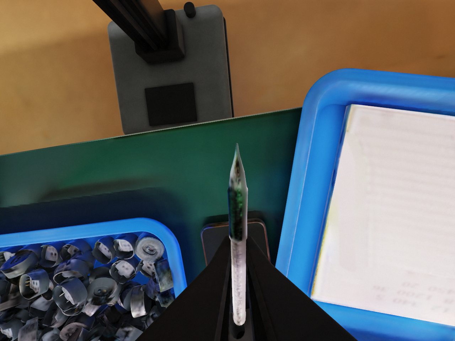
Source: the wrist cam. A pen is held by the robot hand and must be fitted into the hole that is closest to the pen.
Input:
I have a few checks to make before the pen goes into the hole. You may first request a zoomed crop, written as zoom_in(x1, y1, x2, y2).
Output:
zoom_in(190, 241, 290, 341)
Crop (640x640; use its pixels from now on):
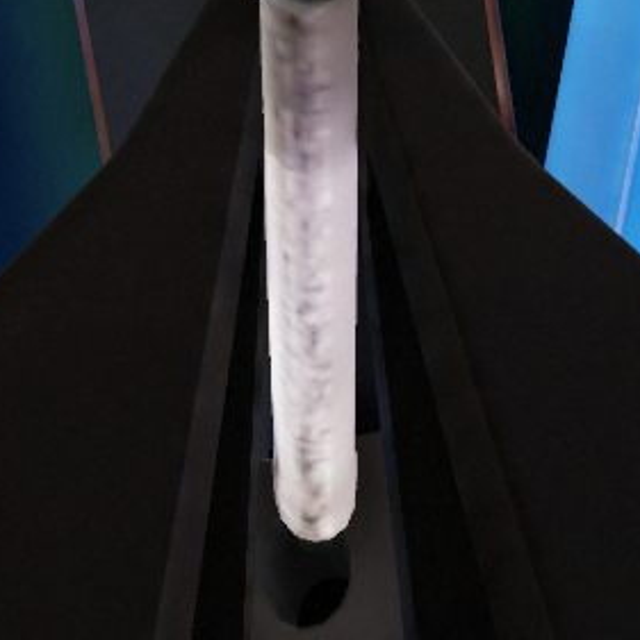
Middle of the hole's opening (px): (302, 564)
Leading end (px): (315, 500)
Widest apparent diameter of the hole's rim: 123 px
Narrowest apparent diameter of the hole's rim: 94 px
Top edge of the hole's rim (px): (300, 504)
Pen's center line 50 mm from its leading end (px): (313, 211)
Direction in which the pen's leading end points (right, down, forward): [0.03, 0.90, 0.44]
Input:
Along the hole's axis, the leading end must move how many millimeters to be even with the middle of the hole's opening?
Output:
Unclear when looking along the axis: about 0 to 18 mm. A look from the side would settle it.
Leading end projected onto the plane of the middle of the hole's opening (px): (325, 523)
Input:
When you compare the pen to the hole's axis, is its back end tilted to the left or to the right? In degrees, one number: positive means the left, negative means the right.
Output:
-8
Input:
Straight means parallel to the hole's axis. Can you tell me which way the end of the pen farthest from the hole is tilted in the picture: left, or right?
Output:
Right
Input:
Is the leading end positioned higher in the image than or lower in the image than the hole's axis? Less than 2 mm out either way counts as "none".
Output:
Higher
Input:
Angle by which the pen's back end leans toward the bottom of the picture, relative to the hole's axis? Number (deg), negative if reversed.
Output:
-12
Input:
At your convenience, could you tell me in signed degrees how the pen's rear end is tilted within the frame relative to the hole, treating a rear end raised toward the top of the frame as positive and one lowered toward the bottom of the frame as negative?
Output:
+12°
